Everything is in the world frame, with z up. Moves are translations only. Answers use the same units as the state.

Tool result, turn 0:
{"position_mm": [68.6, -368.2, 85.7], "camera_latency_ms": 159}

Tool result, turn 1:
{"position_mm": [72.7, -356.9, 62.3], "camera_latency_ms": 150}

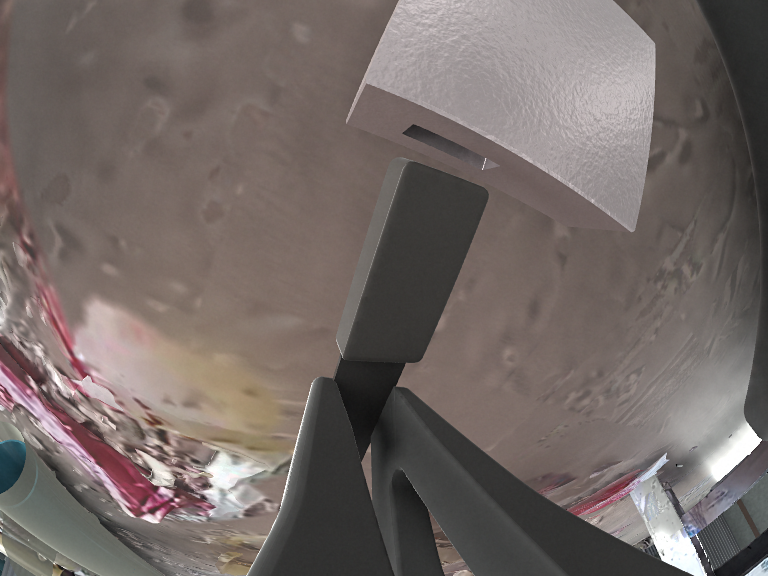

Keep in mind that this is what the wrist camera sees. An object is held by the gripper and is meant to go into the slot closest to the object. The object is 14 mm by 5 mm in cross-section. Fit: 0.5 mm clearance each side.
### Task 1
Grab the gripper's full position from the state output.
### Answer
[72.7, -356.9, 62.3]
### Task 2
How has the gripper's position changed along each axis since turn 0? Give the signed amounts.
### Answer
[4.1, 11.3, -23.4]
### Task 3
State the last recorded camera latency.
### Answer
150 ms
